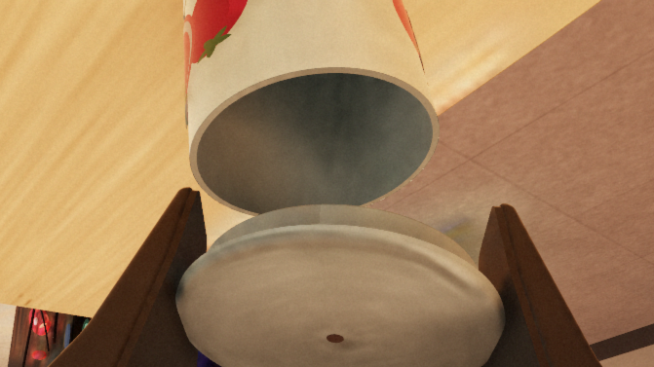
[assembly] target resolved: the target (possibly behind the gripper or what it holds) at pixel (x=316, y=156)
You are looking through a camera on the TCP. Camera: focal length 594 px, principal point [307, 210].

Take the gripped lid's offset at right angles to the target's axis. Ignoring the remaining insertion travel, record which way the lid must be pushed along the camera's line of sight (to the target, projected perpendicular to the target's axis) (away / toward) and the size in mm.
Away, 3.7 mm
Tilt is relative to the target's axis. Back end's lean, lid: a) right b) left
b
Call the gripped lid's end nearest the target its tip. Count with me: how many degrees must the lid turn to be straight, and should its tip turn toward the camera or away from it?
10 degrees, toward the camera.
